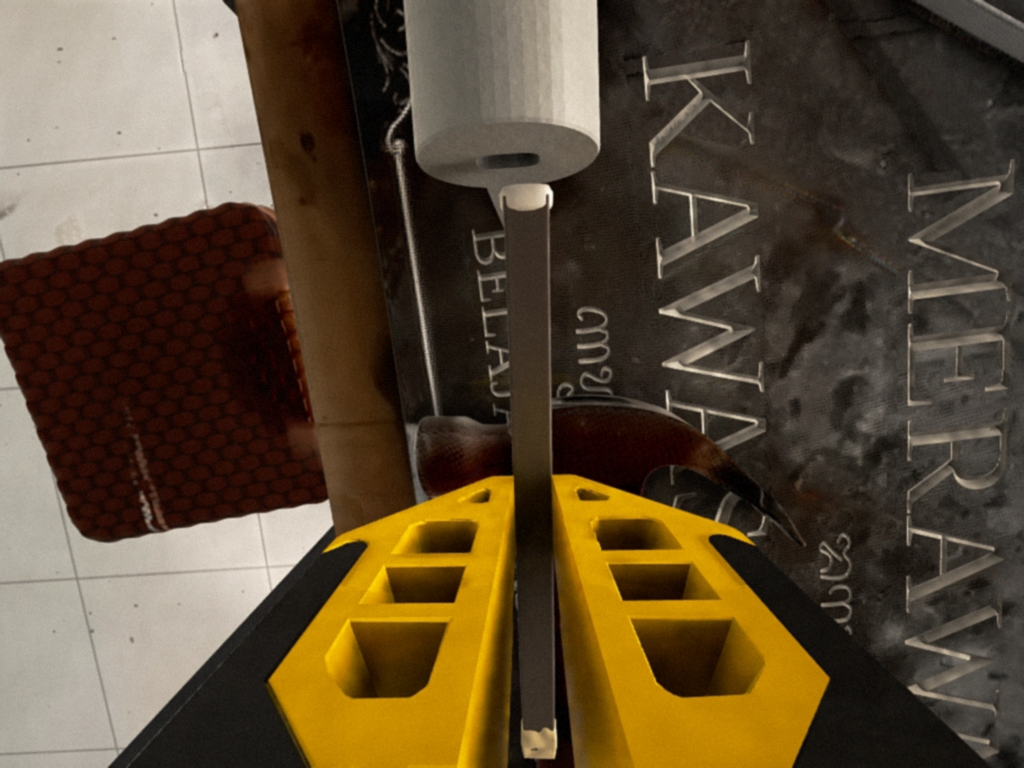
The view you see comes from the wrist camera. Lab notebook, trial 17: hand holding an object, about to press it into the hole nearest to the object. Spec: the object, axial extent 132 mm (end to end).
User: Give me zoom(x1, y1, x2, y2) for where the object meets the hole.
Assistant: zoom(400, 70, 740, 410)
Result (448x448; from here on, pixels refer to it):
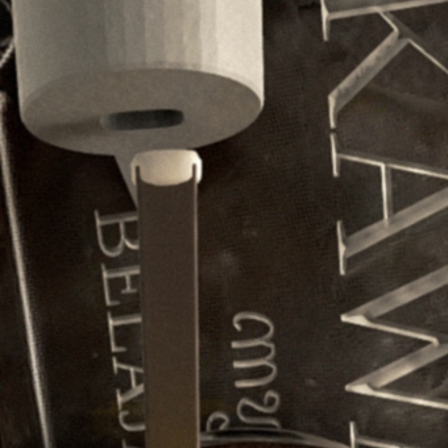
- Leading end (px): (165,151)
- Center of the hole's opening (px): (142,120)
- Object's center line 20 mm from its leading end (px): (169,303)
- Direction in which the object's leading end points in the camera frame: [-0.03, -0.97, -0.24]
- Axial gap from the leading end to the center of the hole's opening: 4.7 mm
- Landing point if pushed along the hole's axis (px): (164,114)

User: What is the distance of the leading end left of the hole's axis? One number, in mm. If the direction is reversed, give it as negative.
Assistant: -3.0

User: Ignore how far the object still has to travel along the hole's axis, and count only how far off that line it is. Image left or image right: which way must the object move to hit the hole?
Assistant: Image left

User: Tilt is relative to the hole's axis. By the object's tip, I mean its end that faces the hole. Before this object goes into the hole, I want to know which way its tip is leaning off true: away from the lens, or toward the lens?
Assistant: Toward the lens

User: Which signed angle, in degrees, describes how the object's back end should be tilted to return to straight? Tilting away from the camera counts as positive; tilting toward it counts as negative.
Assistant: -6°

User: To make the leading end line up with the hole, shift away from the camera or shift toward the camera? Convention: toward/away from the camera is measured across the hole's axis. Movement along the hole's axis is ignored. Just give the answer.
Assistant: Away

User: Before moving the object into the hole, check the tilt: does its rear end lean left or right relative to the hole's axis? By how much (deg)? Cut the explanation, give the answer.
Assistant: 1° left
